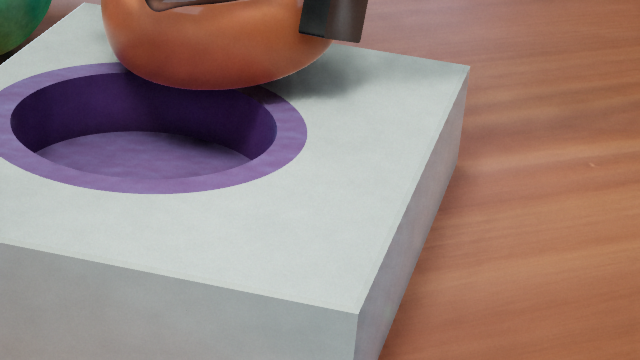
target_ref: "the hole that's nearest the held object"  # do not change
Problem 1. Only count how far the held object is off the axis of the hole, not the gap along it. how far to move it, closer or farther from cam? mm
closer, 39.5 mm
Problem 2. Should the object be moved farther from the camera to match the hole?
No
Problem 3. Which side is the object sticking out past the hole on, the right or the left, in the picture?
right
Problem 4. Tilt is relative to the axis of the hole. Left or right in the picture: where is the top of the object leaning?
Left
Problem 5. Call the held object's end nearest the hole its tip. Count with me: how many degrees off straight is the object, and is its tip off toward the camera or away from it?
8 degrees, away from the camera.
